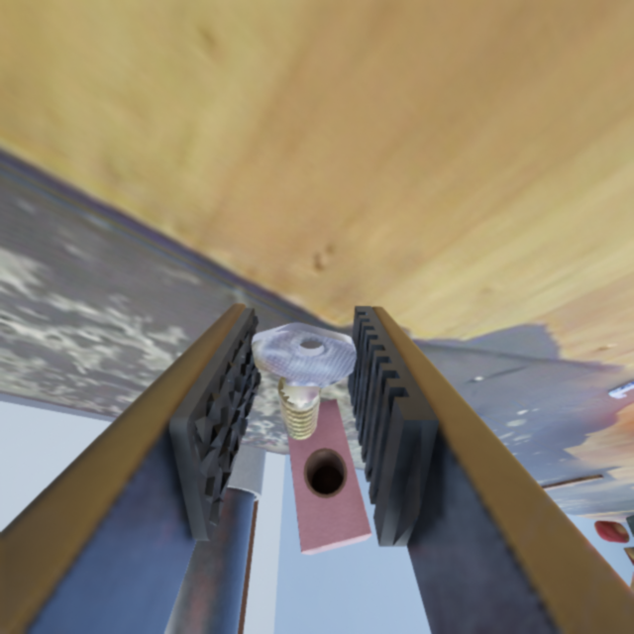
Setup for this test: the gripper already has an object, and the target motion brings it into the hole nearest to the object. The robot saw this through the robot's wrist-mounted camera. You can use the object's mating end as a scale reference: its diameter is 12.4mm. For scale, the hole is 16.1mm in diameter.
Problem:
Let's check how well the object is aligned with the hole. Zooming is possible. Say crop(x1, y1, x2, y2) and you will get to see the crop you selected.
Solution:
crop(220, 350, 400, 530)
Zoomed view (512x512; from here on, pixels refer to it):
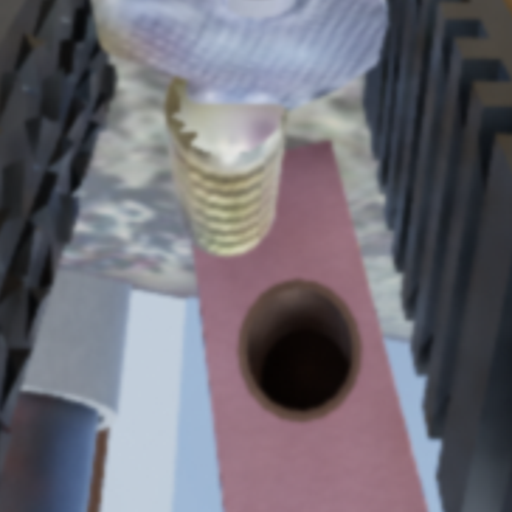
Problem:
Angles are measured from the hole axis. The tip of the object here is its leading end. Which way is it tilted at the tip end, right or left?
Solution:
left
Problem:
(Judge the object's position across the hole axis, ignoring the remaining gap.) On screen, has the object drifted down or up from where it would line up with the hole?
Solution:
Up
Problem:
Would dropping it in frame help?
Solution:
Yes
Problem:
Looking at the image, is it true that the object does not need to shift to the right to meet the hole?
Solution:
No
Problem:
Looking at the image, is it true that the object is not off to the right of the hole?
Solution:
Yes
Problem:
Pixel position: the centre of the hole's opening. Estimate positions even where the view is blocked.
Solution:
(299, 346)
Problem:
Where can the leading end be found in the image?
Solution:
(226, 207)
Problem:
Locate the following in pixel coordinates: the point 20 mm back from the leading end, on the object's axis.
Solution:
(226, 138)
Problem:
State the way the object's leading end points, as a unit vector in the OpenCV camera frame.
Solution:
[-0.05, 0.66, 0.75]
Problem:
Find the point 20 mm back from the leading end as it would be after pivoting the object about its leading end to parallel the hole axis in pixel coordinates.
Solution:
(203, 136)
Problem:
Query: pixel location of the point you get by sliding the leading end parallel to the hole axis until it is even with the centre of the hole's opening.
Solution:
(251, 288)
